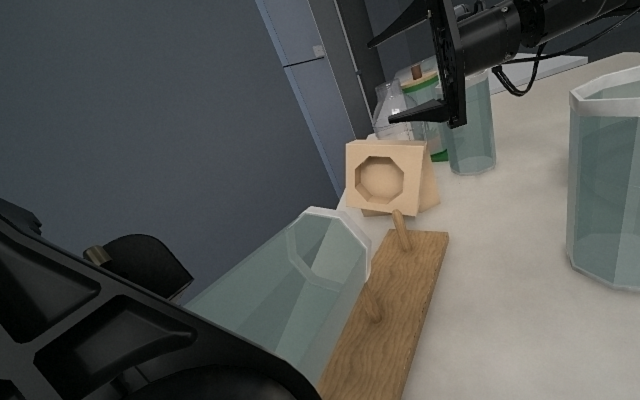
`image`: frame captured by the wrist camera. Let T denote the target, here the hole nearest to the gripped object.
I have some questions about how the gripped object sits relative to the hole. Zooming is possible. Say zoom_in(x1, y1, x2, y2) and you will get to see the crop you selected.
zoom_in(160, 80, 480, 400)
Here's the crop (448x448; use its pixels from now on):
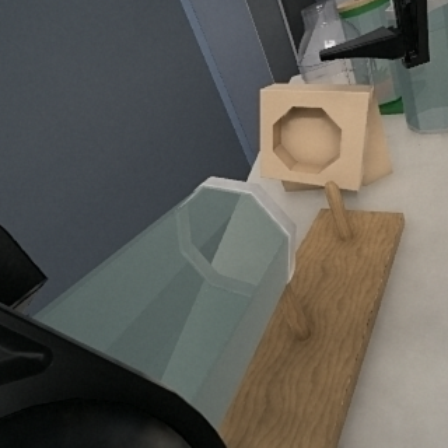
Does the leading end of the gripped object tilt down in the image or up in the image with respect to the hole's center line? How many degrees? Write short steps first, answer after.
Leading end at (236, 234)
50 mm back along its center line: (197, 282)
If it were straight, that would be at (197, 281)
The difference has a component of 1.1 px down in the image
At about 1.5 px/mm, that's 1.1 / 1.5 = 0.7 mm
Its tail end leans asin(0.7 / 50) = 1° that way, so its leading end points up in the image
Answer: Up, 1 degree
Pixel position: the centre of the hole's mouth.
(305, 141)
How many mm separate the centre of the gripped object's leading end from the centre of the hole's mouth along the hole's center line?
Can't tell exactly from this far: roughly 189 to 230 mm. A closer look would help.
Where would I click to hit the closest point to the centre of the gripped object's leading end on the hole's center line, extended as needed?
(228, 226)
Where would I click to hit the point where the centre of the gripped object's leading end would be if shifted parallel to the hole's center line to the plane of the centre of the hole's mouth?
(310, 145)
